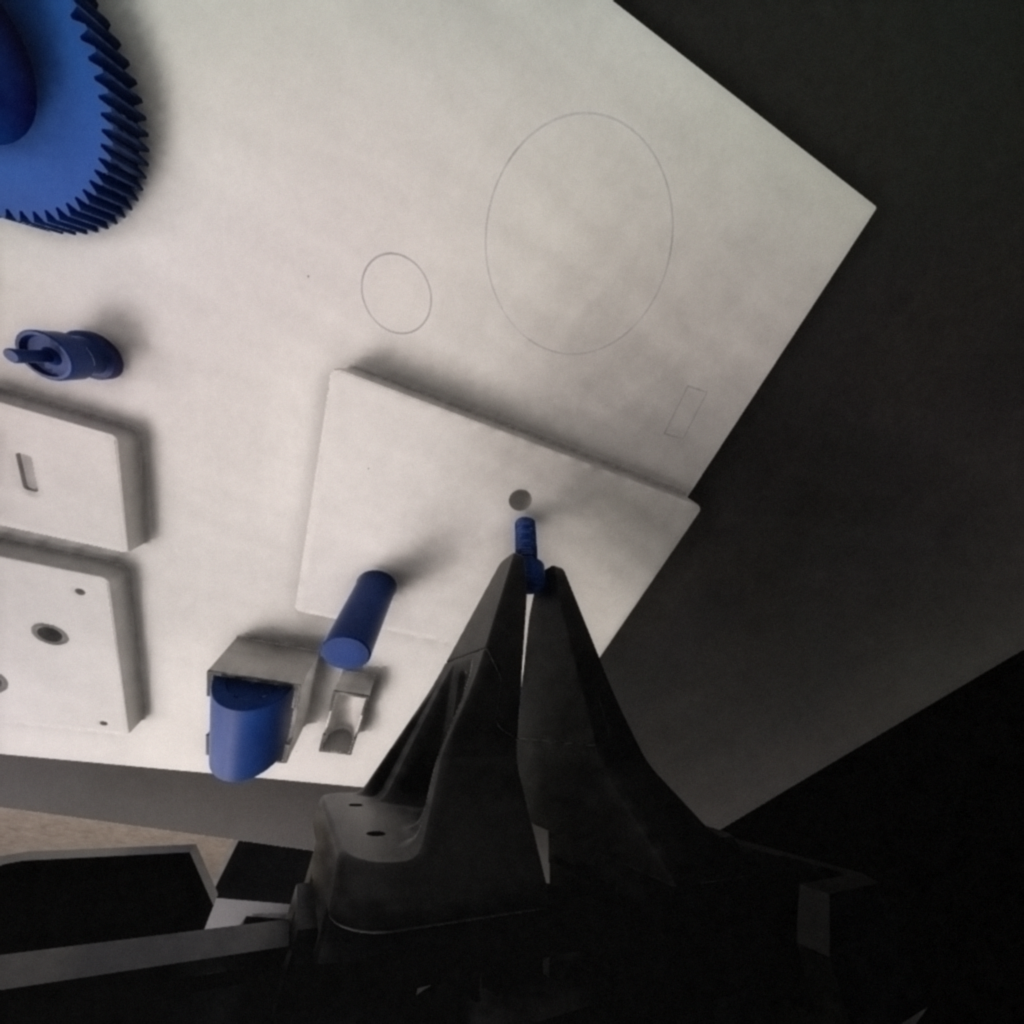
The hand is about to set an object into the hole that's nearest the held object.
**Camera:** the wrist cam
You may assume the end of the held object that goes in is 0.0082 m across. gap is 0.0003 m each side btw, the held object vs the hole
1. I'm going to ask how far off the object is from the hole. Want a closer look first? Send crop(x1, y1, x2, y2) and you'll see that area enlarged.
crop(460, 480, 590, 610)
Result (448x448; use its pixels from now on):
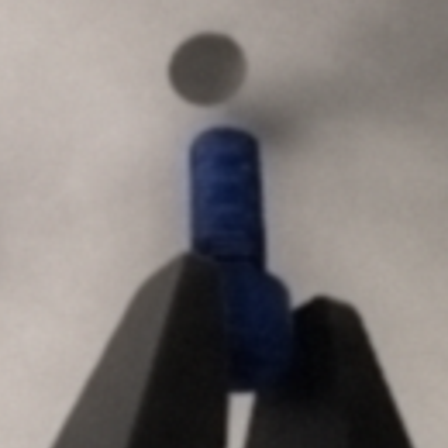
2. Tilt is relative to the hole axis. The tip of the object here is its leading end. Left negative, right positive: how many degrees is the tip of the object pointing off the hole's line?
10°
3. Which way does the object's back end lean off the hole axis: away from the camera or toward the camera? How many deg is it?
21° away
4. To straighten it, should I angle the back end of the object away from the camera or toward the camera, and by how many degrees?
Toward the camera, 21 degrees
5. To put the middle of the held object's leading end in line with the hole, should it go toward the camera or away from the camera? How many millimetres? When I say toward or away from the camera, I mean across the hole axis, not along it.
8.8 mm toward
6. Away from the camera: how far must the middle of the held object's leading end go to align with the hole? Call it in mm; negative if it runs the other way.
-8.8
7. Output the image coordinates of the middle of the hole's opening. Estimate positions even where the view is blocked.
[208, 70]
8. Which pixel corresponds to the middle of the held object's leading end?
[224, 147]
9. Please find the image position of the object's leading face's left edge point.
[189, 151]
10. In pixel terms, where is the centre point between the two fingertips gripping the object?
[232, 290]
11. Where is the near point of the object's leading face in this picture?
[215, 124]
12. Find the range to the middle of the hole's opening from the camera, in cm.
12.8 cm
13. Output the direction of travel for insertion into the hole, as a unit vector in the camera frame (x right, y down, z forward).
[-0.09, -0.43, 0.90]
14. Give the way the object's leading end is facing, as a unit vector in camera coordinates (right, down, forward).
[0.00, -0.74, 0.67]
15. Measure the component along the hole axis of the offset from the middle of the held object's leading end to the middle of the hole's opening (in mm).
2.6
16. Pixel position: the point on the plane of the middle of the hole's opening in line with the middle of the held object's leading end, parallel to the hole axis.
[221, 136]
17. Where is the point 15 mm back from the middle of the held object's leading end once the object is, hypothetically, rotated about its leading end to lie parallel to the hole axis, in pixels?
[242, 213]
